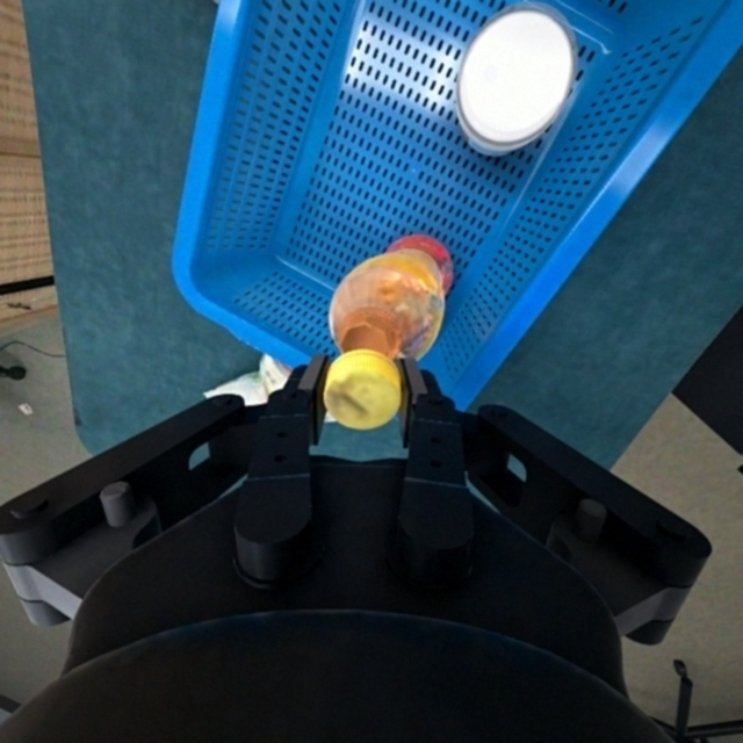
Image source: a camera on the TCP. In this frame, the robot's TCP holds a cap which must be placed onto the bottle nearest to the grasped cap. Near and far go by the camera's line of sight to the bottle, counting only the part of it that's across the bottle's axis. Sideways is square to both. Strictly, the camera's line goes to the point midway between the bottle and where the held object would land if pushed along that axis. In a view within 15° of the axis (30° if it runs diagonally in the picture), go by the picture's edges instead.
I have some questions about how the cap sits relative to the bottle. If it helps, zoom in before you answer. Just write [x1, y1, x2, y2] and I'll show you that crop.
[290, 270, 450, 430]
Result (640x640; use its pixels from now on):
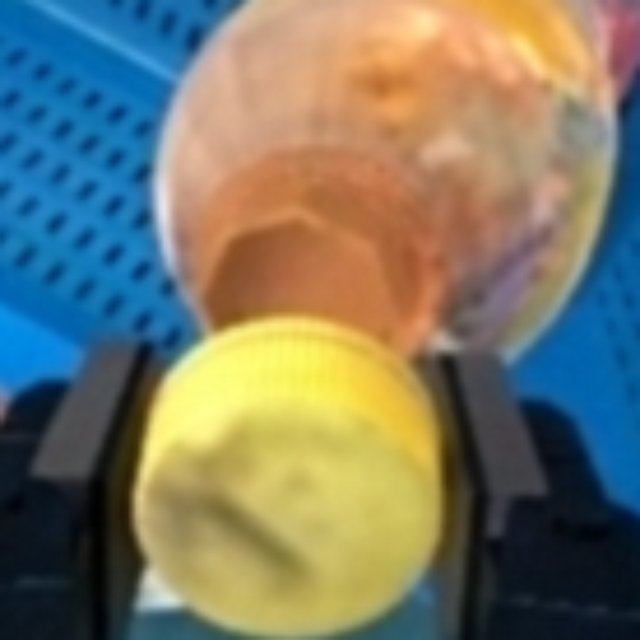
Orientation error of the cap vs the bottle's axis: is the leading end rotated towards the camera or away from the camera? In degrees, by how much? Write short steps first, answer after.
Leading end at [293, 446]
10 mm back along its center line: [291, 503]
If it were straight, that would be at [269, 491]
The difference has a component of 0.4 px away from the camera
At about 8.77 px/mm, that's 0.4 / 8.77 = 0.0 mm
Its rear end leans asin(0.0 / 10) = 0° that way
Answer: 0°
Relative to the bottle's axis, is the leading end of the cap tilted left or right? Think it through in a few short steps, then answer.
Leading end at [293, 446]
10 mm back along its center line: [291, 503]
If it were straight, that would be at [269, 491]
The difference has a component of 24.1 px right
At about 10.21 px/mm, that's 24.1 / 10.21 = 2.4 mm
Its rear end leans asin(2.4 / 10) = 14° that way, so its leading end points left
Answer: left
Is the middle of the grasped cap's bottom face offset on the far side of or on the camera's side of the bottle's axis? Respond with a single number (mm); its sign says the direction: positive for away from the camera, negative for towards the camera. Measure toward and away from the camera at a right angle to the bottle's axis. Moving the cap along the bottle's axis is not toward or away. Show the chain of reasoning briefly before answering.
Leading end at [293, 446], bottle at [292, 310]
Gap along the axis ≈ 21.5 mm
Pushed straight on, it lands at [335, 366]
Its miss has a component of 26.2 px away from the camera
Scale that way ≈ 7.8 px/mm
Offset = 26.2 / 7.8 = 3.4 mm
Answer: 3.4
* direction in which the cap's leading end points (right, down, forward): [0.00, -0.52, 0.85]
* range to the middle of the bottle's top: 16.9 cm
